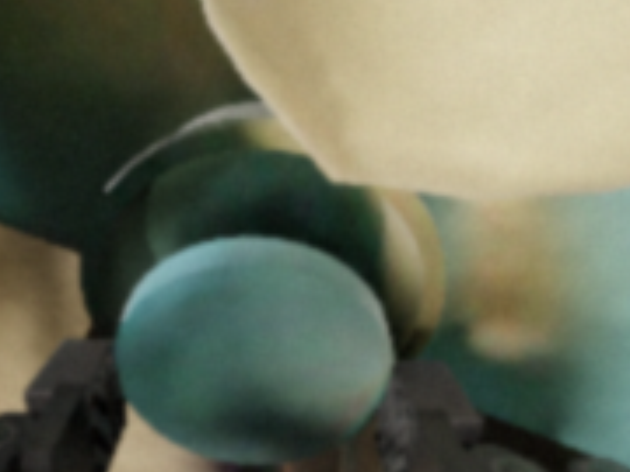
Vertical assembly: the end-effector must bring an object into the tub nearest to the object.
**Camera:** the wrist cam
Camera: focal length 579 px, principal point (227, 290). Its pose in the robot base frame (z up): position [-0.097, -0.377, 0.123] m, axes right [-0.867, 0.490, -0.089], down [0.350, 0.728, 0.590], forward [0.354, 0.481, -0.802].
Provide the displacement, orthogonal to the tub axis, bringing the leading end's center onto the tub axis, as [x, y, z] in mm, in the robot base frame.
[2.5, 4.3, 0.0]

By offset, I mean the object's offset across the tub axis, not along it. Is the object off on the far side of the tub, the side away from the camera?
No

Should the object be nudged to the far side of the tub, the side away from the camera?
Yes

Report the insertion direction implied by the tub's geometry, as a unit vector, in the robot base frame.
[0.00, 0.00, -1.00]

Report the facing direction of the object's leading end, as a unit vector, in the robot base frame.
[0.00, -0.04, -1.00]

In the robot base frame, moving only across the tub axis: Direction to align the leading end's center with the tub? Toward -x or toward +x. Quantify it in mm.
+x, 2.5 mm

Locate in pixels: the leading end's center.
(253, 339)

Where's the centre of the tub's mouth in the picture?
(257, 300)

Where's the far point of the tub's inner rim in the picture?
(248, 409)

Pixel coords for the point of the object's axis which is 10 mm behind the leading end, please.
(251, 382)

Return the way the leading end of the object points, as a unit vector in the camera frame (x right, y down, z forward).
[0.07, -0.62, 0.78]

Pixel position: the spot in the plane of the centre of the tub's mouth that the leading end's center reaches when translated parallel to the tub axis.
(258, 280)
